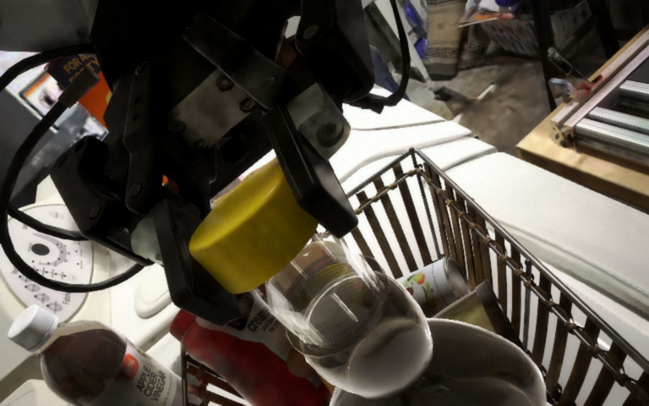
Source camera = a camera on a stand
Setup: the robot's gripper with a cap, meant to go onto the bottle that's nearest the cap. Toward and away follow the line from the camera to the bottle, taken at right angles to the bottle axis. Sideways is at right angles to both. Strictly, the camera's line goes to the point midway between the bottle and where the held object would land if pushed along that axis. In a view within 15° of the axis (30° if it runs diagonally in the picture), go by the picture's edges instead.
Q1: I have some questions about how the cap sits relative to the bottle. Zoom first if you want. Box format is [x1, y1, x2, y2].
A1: [190, 140, 430, 380]
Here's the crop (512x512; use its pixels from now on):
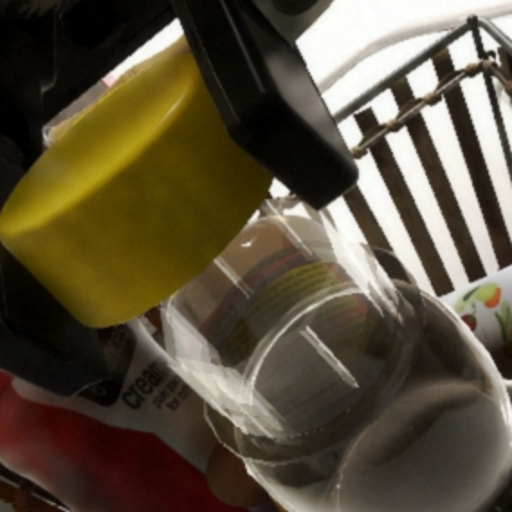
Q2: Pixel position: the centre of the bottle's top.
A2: [248, 281]
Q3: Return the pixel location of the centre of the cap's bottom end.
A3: [177, 227]
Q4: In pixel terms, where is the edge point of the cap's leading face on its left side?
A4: [78, 320]
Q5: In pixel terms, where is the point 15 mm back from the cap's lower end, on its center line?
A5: [101, 145]
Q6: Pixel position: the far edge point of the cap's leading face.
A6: [150, 199]
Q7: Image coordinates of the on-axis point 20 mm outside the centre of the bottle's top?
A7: [157, 184]
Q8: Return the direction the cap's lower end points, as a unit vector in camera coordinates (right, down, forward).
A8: [0.61, 0.72, 0.33]
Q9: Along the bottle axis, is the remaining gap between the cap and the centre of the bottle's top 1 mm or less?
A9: no
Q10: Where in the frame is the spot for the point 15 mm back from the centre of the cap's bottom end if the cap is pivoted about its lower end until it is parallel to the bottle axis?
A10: [106, 154]
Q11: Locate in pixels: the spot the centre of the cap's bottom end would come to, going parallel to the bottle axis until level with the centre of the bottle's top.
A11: [216, 267]
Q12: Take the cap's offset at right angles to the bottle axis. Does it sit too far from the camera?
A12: Yes.
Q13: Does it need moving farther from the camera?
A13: No.
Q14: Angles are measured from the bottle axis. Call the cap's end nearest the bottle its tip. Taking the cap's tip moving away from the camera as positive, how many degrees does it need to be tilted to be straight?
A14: 13.7°
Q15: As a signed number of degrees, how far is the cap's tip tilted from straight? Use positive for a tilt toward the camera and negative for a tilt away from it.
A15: +13.7°
